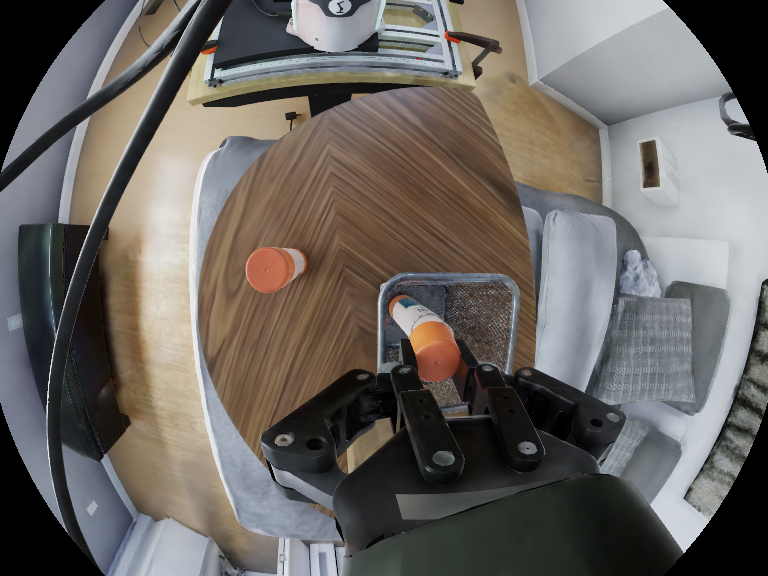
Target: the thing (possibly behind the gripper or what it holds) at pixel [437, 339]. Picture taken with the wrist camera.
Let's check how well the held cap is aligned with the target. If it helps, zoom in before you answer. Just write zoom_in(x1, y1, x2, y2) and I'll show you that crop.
zoom_in(370, 300, 470, 400)
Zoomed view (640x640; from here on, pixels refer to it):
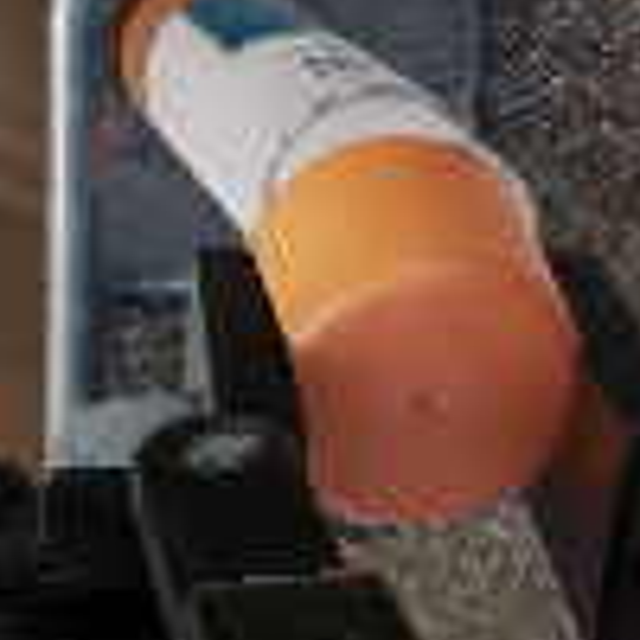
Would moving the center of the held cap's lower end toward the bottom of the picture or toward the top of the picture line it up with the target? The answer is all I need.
Down
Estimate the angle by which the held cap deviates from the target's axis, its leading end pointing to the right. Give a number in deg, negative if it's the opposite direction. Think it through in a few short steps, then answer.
Leading end at (386, 264)
20 mm back along its center line: (423, 377)
If it were straight, that would be at (463, 336)
The difference has a component of 35.6 px to the left
At about 10.9 px/mm, that's 35.6 / 10.9 = 3.3 mm
Its tail end leans asin(3.3 / 20) = 9° that way, so its leading end points to the right
=> 9
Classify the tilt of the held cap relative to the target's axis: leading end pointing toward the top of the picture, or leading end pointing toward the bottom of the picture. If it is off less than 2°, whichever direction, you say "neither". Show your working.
Leading end at (386, 264)
20 mm back along its center line: (423, 377)
If it were straight, that would be at (463, 336)
The difference has a component of 39.3 px toward the bottom of the picture
At about 10.8 px/mm, that's 39.3 / 10.8 = 3.6 mm
Its tail end leans asin(3.6 / 20) = 10° that way, so its leading end points toward the top of the picture
=> Up
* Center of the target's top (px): (433, 252)
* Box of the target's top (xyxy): [324, 141, 538, 358]
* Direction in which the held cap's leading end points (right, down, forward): [-0.01, -0.31, 0.95]
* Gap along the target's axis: 11.1 mm
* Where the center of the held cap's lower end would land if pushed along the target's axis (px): (350, 230)
